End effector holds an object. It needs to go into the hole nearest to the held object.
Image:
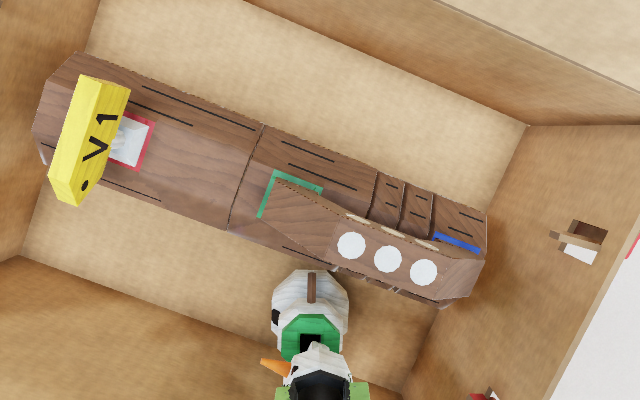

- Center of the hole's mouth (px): x=310, y=345
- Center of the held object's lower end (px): x=316, y=347
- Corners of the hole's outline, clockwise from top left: x=298, y=333, x=322, y=334, x=322, y=356, x=298, y=356
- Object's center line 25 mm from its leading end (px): x=318, y=390
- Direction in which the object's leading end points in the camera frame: [-0.04, -0.31, 0.95]
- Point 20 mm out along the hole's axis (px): x=310, y=371
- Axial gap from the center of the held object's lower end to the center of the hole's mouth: 3.6 mm
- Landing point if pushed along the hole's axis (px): x=316, y=343
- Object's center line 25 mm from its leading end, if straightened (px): x=318, y=381
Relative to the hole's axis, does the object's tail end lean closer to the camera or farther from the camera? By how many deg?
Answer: Farther, 9°
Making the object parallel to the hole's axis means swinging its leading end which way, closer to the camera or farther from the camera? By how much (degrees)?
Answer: Farther, 9°
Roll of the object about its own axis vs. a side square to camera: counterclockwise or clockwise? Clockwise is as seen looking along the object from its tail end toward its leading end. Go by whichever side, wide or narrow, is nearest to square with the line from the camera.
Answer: Clockwise
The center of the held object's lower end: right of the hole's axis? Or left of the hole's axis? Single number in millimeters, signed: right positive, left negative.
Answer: 2.5
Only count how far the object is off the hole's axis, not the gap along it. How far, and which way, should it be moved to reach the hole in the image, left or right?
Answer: 2.5 mm left
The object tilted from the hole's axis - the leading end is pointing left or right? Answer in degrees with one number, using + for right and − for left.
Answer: 0
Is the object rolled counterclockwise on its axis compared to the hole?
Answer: No
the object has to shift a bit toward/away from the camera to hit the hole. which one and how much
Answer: away, 0.8 mm
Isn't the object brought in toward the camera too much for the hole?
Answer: Yes
